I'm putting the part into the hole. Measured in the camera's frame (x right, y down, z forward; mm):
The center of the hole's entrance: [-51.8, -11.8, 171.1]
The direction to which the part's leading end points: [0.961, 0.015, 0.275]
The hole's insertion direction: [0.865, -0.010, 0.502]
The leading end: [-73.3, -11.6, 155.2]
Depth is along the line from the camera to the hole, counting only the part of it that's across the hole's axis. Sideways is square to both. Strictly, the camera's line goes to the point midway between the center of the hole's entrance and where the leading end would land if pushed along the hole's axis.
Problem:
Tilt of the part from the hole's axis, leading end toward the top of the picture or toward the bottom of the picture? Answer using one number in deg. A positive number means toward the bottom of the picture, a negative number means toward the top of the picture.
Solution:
0

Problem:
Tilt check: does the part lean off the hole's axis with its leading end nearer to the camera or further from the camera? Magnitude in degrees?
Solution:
14° nearer

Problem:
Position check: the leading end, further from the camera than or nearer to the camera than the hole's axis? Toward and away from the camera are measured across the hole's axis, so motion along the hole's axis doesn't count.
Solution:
Nearer

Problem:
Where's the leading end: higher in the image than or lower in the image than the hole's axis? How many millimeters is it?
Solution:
0.3 mm higher
